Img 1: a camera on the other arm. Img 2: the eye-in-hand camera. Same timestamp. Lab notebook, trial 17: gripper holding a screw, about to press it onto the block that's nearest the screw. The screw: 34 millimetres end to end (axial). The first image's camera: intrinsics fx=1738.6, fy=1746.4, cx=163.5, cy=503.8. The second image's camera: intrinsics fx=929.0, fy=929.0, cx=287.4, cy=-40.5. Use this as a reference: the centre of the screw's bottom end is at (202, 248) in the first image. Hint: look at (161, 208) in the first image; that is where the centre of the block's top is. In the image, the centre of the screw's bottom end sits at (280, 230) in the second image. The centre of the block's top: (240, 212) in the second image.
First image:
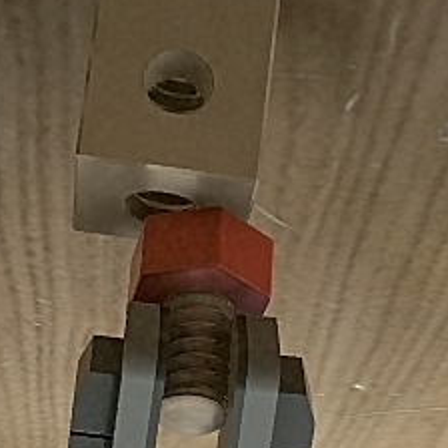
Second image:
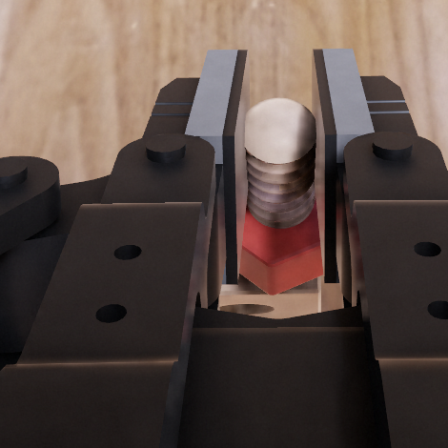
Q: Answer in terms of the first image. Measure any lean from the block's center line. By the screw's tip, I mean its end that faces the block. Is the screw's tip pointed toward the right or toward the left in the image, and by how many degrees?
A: Toward the left, 1.8°

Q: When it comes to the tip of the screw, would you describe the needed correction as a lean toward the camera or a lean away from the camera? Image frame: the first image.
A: Toward

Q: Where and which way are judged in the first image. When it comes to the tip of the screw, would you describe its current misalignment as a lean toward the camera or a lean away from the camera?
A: Away

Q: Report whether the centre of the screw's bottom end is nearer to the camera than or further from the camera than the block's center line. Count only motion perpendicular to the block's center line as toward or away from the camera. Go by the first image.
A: Further

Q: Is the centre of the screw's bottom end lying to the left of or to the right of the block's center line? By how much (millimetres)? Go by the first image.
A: Right, 8 mm

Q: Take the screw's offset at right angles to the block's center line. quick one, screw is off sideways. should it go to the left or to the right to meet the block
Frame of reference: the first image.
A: to the left
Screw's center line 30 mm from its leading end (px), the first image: (191, 400)
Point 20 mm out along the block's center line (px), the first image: (147, 320)
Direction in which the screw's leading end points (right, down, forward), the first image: [0.07, -0.88, 0.47]
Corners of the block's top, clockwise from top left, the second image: (164, 137), (316, 134), (322, 293), (156, 296)
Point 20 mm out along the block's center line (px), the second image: (232, 180)
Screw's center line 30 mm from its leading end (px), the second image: (279, 139)
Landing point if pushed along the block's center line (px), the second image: (281, 236)
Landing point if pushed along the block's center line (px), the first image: (204, 225)

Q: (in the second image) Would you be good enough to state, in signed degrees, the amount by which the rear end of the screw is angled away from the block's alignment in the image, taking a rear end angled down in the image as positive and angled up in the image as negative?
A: -13.7°

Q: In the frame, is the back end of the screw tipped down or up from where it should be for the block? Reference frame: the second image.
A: up
